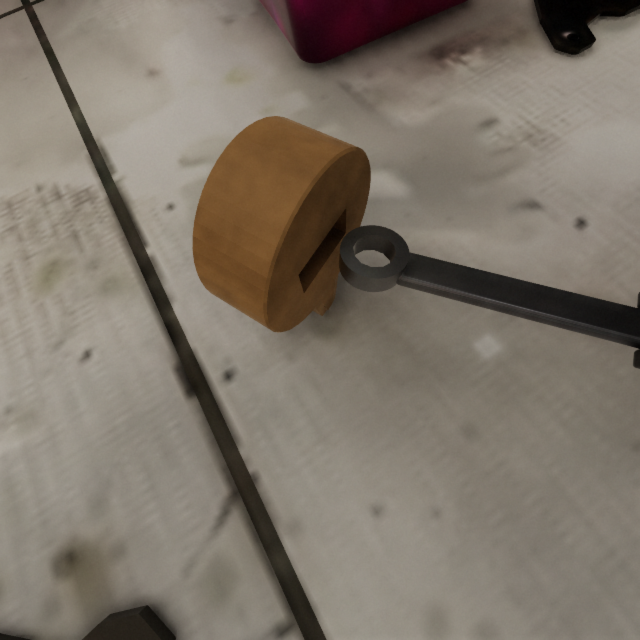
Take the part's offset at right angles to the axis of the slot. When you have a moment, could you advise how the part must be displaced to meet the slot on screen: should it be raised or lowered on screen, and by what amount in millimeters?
Lowered, 2.4 mm

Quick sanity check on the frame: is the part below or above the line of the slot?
Above

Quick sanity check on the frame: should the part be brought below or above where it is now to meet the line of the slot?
Below

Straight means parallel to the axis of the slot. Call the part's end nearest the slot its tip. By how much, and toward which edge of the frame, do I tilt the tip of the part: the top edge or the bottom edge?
13° toward the top edge

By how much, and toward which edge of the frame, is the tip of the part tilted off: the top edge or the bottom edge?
13° toward the bottom edge

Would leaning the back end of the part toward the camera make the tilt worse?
No

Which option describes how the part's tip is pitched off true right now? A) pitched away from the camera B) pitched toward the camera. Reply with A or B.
B

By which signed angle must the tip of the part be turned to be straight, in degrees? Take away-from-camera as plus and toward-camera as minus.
+7°
